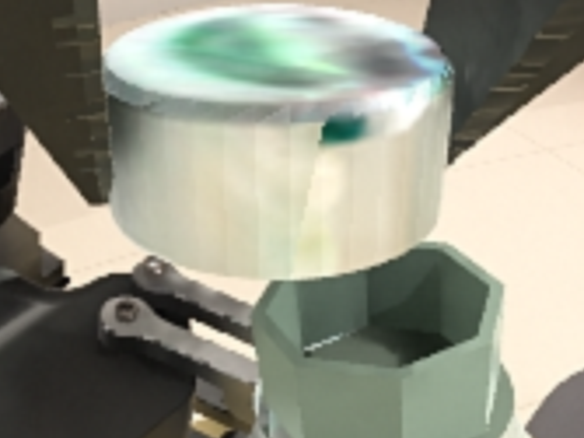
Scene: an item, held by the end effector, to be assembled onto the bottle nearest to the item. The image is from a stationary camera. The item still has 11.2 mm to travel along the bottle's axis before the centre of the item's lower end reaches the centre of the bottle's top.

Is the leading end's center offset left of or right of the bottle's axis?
Left
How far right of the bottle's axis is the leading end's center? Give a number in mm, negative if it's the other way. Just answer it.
-9.0
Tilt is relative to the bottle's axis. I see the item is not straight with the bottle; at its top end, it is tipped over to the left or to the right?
It is tipped to the right.
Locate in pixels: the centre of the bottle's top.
[379, 297]
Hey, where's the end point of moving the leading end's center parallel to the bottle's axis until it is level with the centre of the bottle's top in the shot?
[286, 296]
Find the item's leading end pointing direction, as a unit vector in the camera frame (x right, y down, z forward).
[-0.04, 0.74, 0.67]
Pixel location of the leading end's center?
[275, 195]
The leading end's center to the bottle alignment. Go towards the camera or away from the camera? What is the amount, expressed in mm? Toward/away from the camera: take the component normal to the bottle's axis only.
Towards, 1.4 mm
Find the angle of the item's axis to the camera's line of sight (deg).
62.8°
